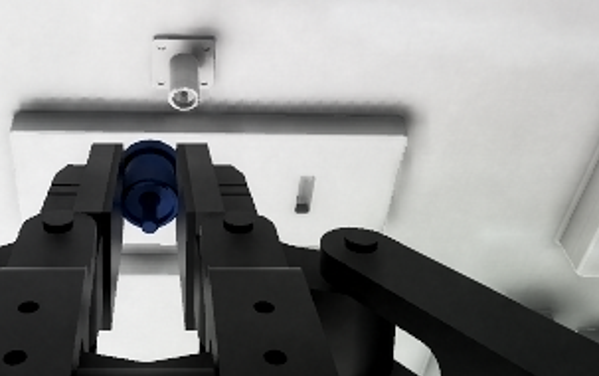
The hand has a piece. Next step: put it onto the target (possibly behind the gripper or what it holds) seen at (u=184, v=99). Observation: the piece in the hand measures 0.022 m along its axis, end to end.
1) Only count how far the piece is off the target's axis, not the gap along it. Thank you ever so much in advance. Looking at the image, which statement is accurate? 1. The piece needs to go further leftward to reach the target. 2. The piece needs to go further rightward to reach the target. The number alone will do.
2

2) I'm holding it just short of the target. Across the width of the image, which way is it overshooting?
To the left.
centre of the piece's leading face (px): (149, 164)
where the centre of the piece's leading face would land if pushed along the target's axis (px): (151, 90)
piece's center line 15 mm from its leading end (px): (149, 206)

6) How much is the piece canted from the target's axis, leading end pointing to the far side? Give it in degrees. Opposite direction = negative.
10

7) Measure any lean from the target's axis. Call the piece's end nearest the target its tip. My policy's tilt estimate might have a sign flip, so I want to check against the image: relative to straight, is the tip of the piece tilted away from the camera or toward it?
The tip is tilted away from the camera.
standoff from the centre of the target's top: 27 mm

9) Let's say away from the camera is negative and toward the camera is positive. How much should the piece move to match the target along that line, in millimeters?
-3 mm
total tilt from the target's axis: 10 degrees
